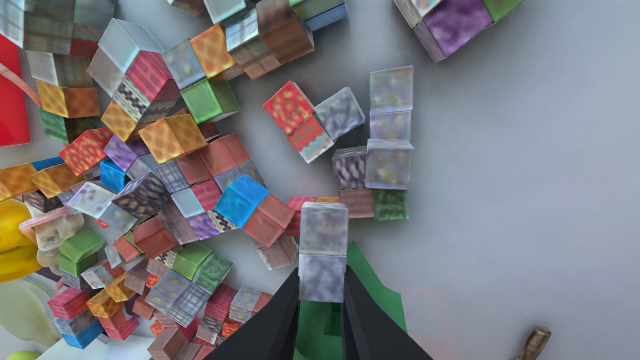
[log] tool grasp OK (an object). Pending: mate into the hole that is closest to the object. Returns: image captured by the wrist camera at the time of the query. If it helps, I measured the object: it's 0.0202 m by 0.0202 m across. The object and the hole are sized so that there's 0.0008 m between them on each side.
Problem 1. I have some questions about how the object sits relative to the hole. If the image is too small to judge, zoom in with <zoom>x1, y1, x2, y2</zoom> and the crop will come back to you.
<zoom>140, 90, 410, 360</zoom>
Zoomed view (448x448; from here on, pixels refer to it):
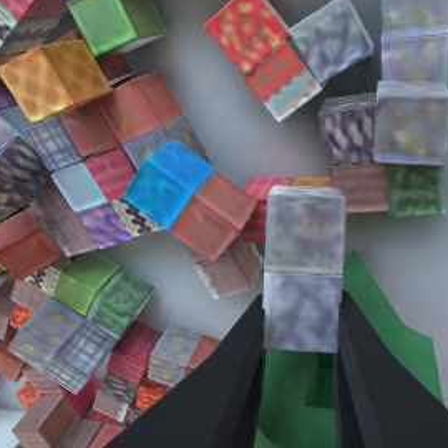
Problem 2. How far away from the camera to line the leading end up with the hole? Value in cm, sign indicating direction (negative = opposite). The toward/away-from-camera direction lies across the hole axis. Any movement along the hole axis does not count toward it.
0.10
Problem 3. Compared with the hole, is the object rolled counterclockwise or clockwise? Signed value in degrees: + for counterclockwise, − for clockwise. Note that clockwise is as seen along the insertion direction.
10
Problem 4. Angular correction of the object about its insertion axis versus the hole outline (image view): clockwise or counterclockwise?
clockwise
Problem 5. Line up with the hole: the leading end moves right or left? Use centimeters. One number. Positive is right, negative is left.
1.18
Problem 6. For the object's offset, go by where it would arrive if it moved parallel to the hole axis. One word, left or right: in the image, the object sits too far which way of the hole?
left
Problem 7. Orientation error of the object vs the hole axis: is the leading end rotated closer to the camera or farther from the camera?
Closer
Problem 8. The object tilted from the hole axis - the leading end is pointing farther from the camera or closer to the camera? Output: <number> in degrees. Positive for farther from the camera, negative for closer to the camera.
-20
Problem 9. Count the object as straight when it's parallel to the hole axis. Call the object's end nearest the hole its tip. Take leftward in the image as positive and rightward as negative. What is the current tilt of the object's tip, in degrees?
9°
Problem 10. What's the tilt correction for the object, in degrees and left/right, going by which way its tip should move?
9° right
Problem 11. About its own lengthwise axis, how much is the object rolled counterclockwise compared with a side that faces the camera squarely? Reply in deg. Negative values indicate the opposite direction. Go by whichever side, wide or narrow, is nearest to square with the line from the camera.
1
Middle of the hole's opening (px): (345, 373)
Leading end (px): (300, 332)
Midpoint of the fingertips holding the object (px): (301, 308)
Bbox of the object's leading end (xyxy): [260, 314, 339, 354]
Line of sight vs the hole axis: 38 degrees
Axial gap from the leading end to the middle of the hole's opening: 1.93 cm
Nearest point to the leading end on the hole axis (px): (341, 325)
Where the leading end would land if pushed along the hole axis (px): (307, 381)
